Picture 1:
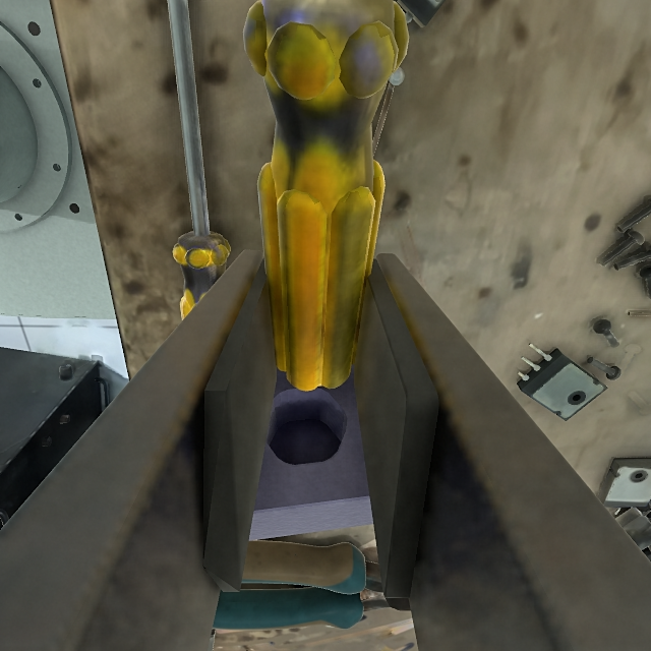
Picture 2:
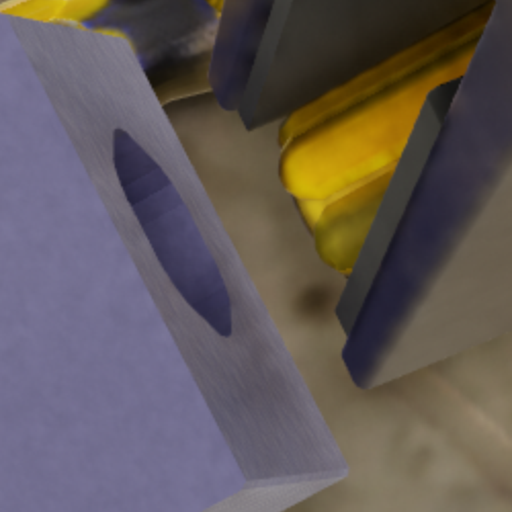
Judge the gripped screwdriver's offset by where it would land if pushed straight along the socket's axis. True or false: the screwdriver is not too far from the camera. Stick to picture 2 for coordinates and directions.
False

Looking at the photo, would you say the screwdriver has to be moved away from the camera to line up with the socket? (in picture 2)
No

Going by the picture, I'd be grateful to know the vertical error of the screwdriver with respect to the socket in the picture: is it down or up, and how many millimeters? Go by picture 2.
Down, 5 mm
